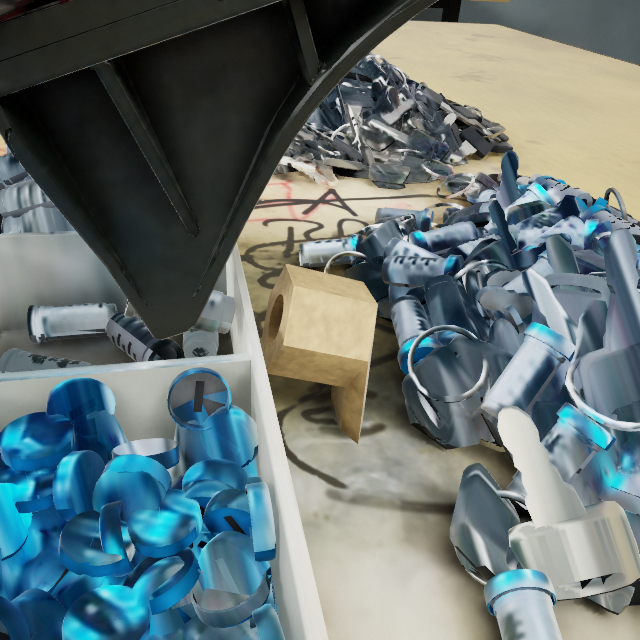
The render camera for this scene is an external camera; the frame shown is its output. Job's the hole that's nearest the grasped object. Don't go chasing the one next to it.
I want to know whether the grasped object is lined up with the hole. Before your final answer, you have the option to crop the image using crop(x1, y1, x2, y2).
crop(190, 240, 320, 370)
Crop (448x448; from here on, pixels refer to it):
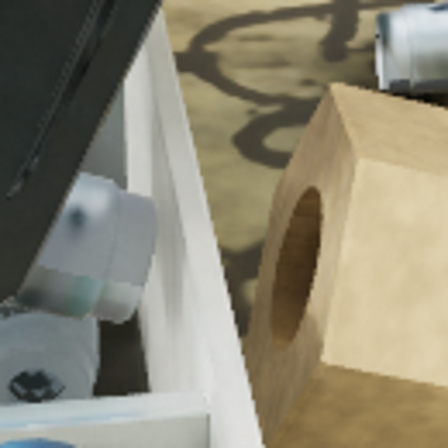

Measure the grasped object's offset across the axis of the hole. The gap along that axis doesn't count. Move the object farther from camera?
No

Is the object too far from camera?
Yes

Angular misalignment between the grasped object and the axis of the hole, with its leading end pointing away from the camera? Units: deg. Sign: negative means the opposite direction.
3

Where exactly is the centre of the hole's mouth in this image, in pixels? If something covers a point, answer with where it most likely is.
(295, 268)

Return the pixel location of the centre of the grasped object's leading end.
(139, 261)

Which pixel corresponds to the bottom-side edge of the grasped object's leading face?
(123, 324)

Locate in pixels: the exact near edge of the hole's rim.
(316, 272)

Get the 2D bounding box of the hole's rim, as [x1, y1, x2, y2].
[270, 185, 322, 351]

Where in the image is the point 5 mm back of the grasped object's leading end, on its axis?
(84, 247)

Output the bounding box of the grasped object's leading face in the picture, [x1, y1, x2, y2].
[119, 197, 159, 324]

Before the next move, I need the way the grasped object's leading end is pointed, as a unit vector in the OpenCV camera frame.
[0.91, 0.23, 0.35]

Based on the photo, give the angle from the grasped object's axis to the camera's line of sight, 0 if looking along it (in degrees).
78°

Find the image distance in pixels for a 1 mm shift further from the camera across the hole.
2.6

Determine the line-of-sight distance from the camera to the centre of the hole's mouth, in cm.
17.9 cm

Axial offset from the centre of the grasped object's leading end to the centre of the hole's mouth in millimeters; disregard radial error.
13 mm

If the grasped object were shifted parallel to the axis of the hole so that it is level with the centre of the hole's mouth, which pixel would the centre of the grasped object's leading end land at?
(279, 289)

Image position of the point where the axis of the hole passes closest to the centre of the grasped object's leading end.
(151, 238)

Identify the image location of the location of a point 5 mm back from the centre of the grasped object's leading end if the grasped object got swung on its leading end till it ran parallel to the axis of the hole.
(83, 249)
